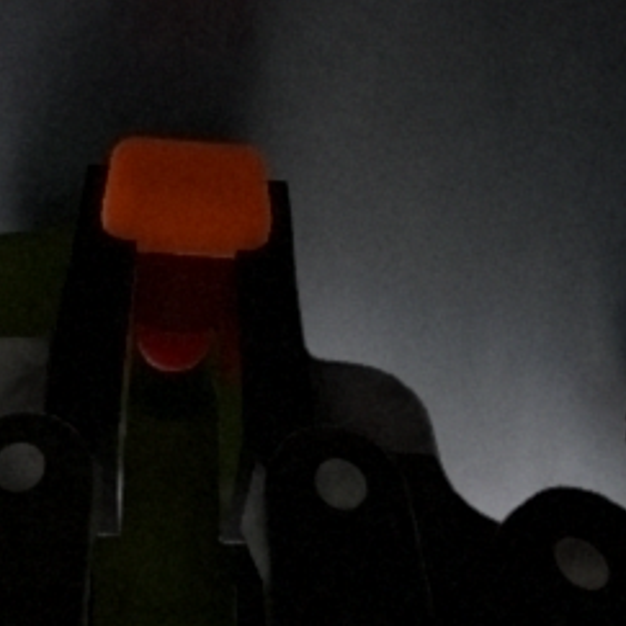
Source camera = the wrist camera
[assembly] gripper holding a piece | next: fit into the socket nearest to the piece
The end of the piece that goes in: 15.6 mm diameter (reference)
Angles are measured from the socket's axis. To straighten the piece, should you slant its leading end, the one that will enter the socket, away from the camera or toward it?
away
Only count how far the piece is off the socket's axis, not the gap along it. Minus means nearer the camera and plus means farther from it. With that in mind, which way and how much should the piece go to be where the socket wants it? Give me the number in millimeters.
+2.9 mm
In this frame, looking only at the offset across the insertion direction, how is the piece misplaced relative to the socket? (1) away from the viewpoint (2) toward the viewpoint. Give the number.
2
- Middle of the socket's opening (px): (172, 364)
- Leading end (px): (171, 360)
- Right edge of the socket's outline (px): (230, 370)
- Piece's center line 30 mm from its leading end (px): (189, 175)
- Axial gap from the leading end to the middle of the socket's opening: 8.2 mm
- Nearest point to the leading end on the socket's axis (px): (175, 340)
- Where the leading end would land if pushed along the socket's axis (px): (169, 382)
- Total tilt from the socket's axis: 22°
